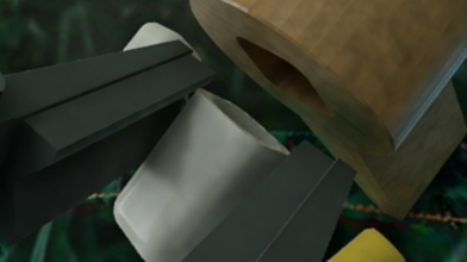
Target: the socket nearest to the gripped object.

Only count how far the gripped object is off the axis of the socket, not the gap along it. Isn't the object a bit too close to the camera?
Yes
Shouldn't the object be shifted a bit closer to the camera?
No
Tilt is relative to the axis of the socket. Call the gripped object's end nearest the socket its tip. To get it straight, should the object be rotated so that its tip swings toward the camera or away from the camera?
Away from the camera
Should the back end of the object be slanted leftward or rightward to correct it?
It should be slanted leftward.
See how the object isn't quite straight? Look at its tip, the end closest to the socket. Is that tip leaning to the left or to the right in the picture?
Left
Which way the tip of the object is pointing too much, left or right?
It points too much to the left.
